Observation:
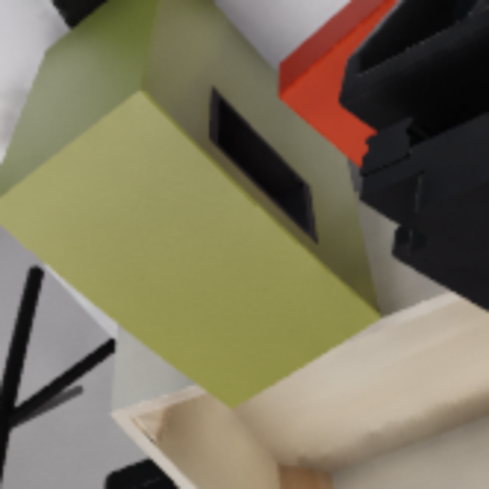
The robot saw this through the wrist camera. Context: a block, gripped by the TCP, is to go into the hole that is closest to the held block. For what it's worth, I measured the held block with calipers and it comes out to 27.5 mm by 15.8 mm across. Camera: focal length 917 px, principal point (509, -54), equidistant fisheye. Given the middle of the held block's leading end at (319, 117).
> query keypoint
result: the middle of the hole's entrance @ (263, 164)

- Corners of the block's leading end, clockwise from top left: (277, 63), (358, 135), (362, 171), (276, 97)
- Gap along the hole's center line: 19.3 mm
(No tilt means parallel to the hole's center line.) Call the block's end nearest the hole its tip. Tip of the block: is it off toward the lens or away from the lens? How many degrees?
Away from the lens, 5.0°
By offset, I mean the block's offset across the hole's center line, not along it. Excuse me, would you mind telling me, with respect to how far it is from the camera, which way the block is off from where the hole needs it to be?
Too near the camera
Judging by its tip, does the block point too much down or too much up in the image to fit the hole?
down
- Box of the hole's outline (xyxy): [217, 96, 309, 232]
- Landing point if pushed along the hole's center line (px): (255, 162)
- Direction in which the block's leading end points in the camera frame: [-0.76, 0.65, 0.07]
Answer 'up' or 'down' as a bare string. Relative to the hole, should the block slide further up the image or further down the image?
down
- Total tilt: 7.1°
